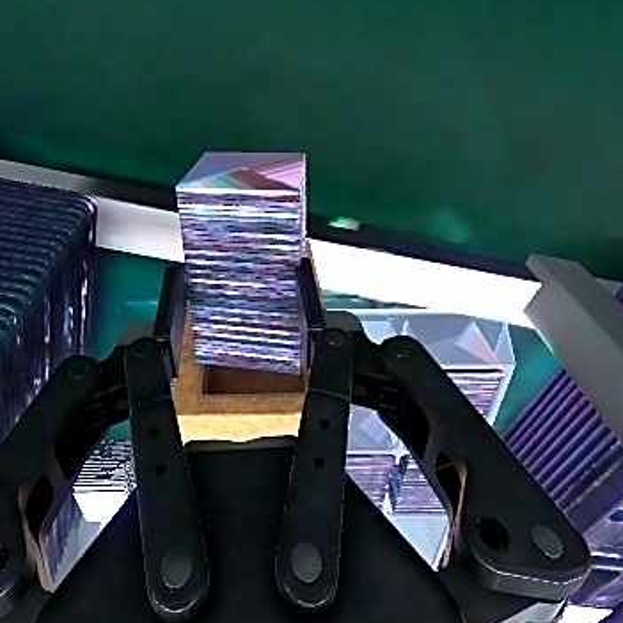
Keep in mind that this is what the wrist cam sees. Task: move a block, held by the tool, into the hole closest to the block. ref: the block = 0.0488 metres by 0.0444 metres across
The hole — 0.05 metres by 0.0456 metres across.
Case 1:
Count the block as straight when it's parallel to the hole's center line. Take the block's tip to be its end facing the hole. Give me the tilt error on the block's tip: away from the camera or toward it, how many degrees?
Toward the camera, 7°
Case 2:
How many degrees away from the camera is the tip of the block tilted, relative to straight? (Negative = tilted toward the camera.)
-7°
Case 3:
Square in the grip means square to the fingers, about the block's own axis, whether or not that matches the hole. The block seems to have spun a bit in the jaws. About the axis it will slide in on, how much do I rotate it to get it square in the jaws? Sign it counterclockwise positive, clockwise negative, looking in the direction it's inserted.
12°
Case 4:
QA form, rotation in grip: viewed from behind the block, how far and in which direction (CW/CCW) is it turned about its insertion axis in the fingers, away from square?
12° CW
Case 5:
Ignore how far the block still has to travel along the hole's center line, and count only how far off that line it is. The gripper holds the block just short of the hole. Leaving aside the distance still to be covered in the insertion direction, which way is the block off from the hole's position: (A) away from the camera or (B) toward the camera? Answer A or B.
A
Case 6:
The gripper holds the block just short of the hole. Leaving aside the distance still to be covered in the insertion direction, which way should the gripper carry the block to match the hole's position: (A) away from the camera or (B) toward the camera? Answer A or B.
B
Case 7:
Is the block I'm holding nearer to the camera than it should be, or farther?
It's farther than it should be.
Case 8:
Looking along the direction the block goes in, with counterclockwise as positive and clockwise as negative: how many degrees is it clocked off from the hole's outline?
-11°
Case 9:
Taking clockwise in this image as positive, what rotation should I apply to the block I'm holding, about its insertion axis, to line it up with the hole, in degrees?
-11°
